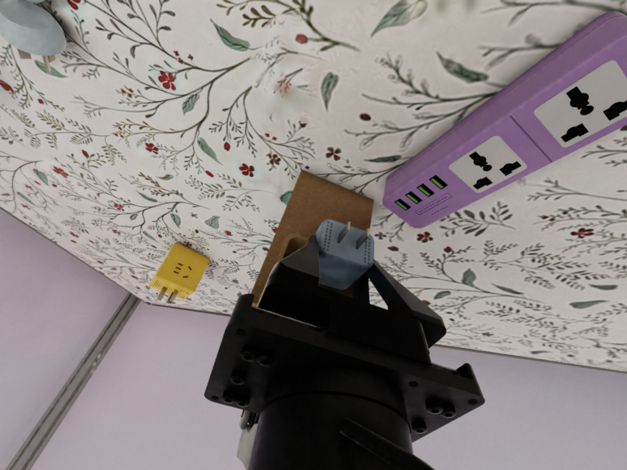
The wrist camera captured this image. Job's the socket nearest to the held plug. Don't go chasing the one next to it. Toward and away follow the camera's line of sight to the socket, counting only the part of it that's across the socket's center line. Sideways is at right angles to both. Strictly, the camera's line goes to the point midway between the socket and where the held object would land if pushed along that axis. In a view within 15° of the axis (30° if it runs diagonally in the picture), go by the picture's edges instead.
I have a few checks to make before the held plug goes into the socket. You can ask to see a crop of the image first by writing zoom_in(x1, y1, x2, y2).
zoom_in(250, 200, 400, 350)
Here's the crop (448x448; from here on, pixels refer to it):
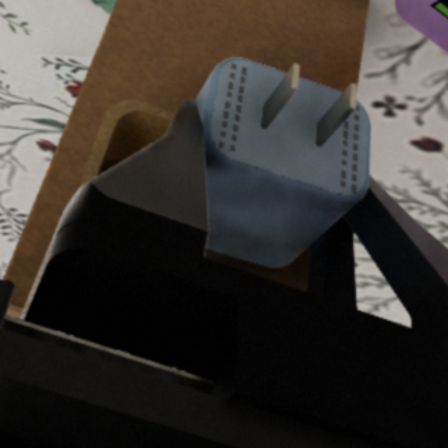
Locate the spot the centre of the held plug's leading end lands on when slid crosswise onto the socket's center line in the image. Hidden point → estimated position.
(179, 175)
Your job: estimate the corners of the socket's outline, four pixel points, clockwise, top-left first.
(123, 102), (260, 156), (238, 255), (88, 198)
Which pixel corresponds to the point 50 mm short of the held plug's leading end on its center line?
(314, 98)
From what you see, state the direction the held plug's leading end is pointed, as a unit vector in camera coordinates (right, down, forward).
[-0.31, 0.53, 0.79]
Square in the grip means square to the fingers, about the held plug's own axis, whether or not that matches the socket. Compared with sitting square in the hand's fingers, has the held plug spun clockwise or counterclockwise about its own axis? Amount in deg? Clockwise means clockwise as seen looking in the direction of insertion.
Counterclockwise, 2.4 degrees
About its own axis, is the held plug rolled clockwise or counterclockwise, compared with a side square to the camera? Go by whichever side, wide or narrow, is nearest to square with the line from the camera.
Counterclockwise
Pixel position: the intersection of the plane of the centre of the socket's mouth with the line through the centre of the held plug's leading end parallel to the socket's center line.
(227, 204)
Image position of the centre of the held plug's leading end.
(228, 203)
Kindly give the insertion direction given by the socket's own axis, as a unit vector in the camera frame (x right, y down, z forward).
[-0.30, 0.53, 0.80]
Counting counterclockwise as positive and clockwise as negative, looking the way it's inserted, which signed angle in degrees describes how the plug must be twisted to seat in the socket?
-4.6°
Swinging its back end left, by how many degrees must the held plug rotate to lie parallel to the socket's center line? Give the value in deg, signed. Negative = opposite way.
0.5
